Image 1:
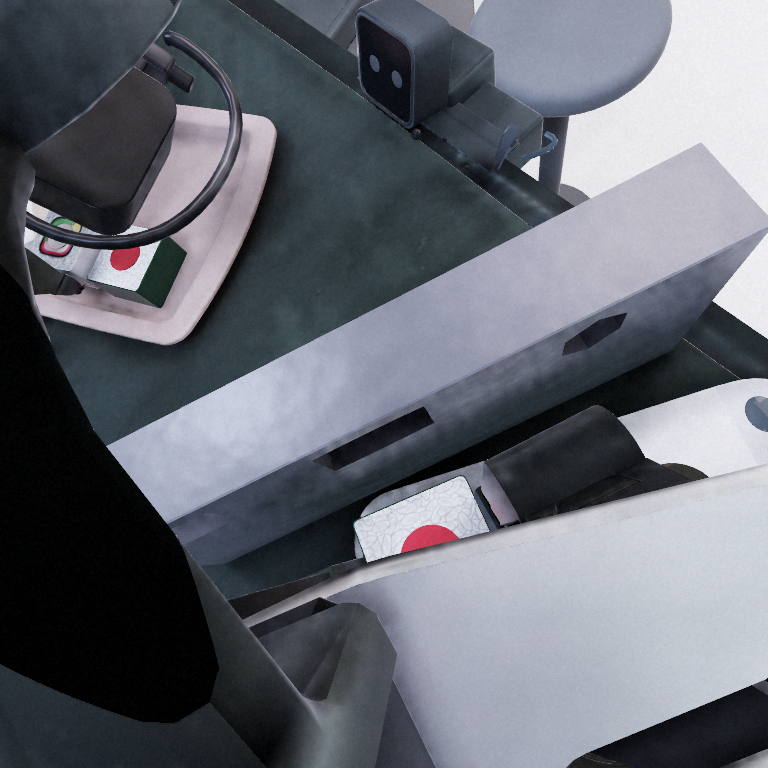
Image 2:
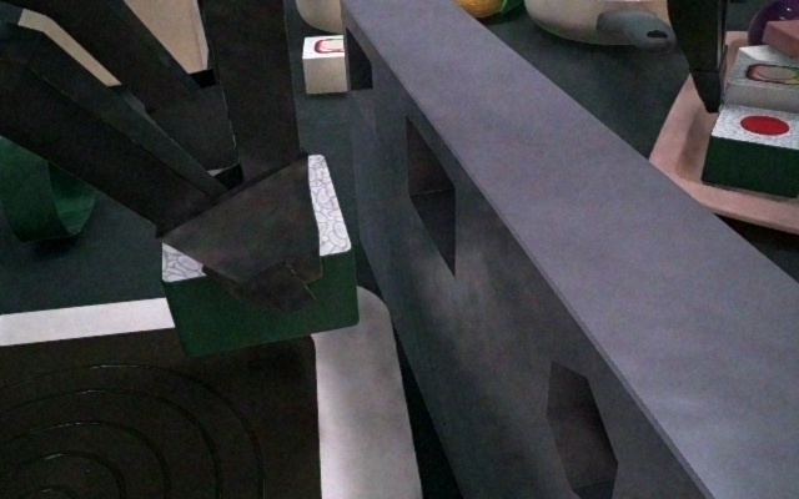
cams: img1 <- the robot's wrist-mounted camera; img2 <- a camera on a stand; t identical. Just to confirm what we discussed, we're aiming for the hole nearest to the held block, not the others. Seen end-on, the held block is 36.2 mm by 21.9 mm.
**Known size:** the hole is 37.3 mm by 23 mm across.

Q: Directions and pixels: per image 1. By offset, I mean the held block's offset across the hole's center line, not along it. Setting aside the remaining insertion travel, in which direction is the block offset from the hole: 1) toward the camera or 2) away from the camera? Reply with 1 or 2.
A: 2
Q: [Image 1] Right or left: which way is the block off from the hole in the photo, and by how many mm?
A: Right, 2 mm
